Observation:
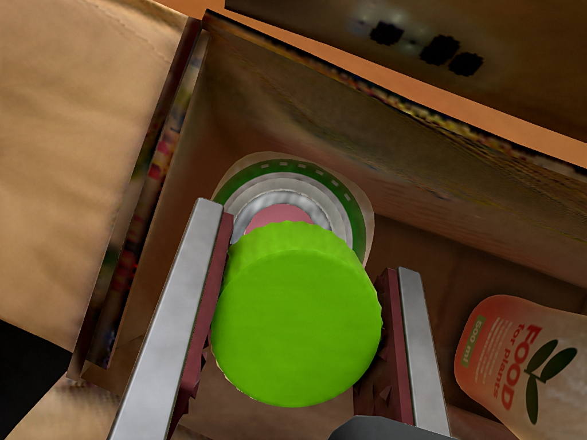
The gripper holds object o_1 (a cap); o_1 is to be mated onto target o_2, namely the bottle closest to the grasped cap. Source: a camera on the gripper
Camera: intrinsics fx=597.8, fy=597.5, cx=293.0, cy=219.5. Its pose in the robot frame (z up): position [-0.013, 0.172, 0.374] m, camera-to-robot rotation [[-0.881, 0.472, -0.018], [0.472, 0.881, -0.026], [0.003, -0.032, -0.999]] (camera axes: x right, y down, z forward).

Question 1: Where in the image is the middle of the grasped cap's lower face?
(289, 296)

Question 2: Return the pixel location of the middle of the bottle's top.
(281, 241)

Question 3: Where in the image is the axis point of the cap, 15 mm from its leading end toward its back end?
(296, 328)

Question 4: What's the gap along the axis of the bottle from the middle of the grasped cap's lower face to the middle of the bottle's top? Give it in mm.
Can't tell exactly when looking along the axis: roughly 21 to 37 mm. A side view would help.

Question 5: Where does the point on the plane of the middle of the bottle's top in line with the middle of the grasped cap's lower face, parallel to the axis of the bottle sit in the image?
(289, 286)

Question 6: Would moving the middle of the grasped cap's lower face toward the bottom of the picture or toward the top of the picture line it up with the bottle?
up

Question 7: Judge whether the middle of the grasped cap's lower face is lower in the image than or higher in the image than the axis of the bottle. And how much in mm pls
lower, 11 mm

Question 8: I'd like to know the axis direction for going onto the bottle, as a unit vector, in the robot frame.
[0.00, 0.00, -1.00]

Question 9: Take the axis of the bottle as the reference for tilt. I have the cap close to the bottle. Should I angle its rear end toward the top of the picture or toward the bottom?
Top

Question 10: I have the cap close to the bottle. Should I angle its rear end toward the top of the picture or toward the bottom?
Top

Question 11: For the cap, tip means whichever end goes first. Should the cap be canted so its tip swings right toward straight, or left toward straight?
Right

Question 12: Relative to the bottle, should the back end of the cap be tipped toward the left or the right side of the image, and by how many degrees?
Toward the left side, 5 degrees

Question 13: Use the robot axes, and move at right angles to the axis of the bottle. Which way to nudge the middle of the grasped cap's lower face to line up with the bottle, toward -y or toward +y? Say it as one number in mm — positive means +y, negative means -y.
-11

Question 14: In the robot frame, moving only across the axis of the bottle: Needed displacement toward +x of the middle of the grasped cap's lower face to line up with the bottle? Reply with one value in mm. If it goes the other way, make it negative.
-3

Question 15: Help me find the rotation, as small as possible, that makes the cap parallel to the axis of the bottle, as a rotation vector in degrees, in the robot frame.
[17, -3, 0]
